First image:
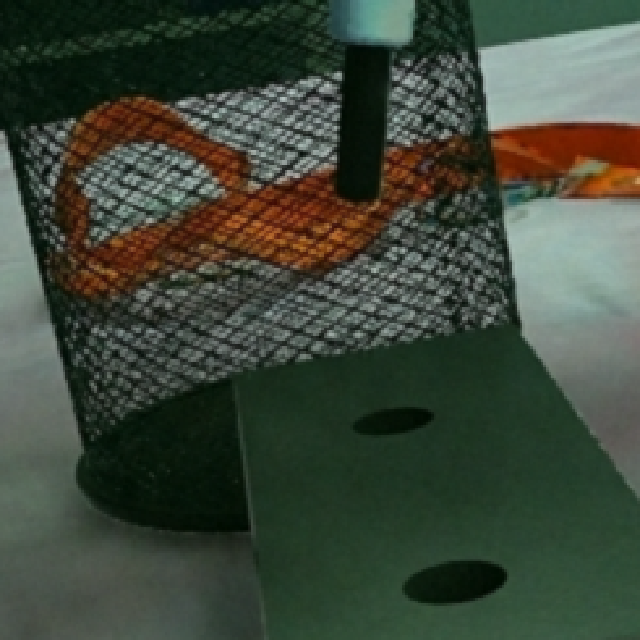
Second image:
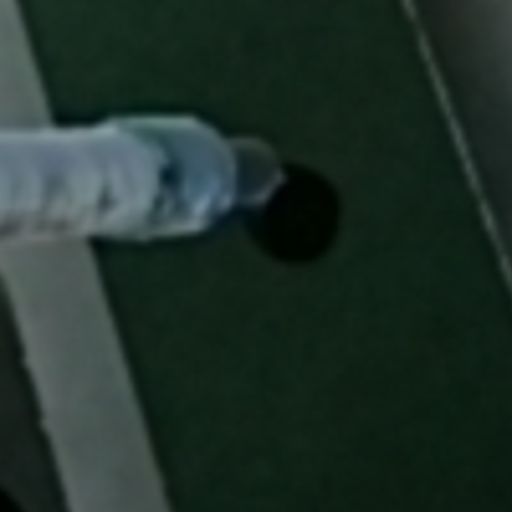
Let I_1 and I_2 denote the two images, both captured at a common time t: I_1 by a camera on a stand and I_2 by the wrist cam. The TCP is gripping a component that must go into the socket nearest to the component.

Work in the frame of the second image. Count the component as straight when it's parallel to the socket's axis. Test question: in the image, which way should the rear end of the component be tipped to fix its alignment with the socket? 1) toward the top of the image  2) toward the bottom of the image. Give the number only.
1

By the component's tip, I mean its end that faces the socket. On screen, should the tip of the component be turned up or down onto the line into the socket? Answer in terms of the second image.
down

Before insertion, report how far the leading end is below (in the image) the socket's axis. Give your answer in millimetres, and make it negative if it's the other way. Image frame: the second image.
-2.4

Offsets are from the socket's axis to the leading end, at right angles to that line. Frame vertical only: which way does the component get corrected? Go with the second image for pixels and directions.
Toward the bottom

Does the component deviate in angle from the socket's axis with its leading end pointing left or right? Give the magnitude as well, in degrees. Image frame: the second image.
Right, 13 degrees

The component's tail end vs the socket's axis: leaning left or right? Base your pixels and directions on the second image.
Left

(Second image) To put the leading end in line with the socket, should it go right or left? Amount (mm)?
Right, 0.4 mm

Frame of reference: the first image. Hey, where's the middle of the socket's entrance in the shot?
(392, 421)

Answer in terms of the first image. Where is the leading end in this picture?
(357, 201)

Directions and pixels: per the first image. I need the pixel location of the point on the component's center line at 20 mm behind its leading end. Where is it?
(370, 35)

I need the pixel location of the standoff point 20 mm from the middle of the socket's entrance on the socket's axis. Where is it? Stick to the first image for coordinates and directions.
(369, 273)

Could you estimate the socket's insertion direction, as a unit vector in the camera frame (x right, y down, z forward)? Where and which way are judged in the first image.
[0.15, 0.92, 0.35]

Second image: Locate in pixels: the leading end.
(255, 169)

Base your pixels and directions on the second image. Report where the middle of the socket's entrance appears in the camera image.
(291, 212)

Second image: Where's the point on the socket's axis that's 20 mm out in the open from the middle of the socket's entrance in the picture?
(271, 201)

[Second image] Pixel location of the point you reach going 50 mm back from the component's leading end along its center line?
(59, 183)

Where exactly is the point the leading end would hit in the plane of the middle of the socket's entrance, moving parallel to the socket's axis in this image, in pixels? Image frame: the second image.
(286, 190)

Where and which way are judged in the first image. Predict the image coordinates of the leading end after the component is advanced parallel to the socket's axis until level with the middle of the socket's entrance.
(392, 427)

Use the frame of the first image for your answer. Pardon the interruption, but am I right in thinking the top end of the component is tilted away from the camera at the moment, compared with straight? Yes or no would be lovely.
Yes

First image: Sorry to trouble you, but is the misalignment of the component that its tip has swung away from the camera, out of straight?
No
